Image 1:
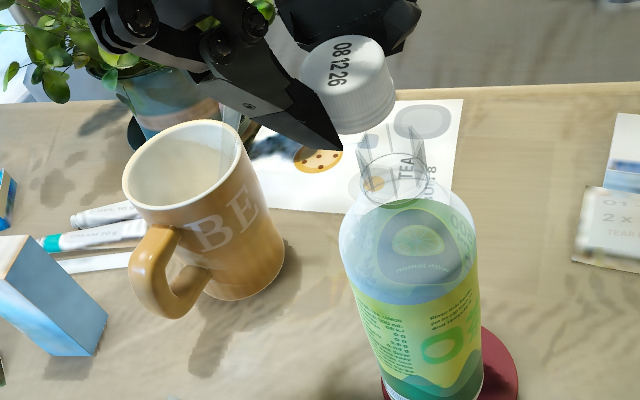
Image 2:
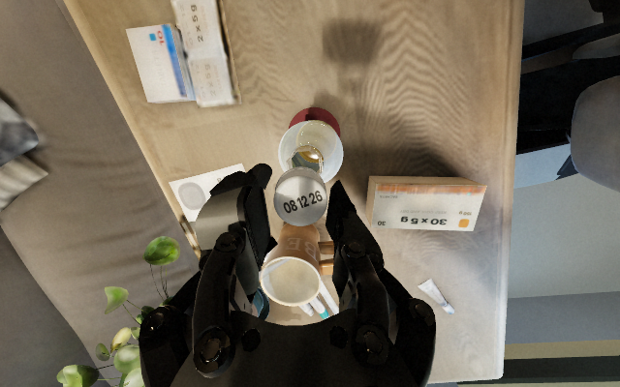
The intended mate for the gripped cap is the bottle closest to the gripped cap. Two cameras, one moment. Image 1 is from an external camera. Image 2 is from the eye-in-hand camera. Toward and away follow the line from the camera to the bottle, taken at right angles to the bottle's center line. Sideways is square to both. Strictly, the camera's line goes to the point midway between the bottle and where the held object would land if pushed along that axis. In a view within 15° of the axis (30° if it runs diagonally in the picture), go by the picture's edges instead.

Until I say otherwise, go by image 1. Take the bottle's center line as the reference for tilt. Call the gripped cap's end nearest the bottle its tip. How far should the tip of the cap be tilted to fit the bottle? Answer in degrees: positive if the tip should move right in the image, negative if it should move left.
-3°

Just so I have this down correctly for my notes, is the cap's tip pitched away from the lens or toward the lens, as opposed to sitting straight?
Away

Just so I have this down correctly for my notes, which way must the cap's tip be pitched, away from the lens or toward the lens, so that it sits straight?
Toward

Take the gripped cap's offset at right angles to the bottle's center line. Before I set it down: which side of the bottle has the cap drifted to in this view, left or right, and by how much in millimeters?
Left, 10 millimeters

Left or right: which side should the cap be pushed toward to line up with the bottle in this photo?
right

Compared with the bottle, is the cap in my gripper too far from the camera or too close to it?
It's too far from the camera.

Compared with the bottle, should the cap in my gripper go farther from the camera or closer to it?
It should go closer to the camera.
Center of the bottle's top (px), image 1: [388, 144]
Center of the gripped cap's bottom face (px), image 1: [354, 104]
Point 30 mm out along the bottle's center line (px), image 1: [376, 81]
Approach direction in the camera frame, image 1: [0.23, 0.66, 0.71]
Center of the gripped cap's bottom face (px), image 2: [300, 190]
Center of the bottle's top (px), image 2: [304, 167]
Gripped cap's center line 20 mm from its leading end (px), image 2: [300, 202]
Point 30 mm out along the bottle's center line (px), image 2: [298, 178]
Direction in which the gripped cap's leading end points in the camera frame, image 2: [-0.04, -0.32, 0.94]
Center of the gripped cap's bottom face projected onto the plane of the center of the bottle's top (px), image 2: [303, 183]
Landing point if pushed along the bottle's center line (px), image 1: [362, 139]

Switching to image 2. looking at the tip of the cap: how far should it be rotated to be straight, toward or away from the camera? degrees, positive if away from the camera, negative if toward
-3°

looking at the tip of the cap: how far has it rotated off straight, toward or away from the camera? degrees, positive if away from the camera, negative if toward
+3°

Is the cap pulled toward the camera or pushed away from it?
pushed

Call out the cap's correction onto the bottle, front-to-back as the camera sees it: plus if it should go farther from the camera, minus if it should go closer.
-11 mm
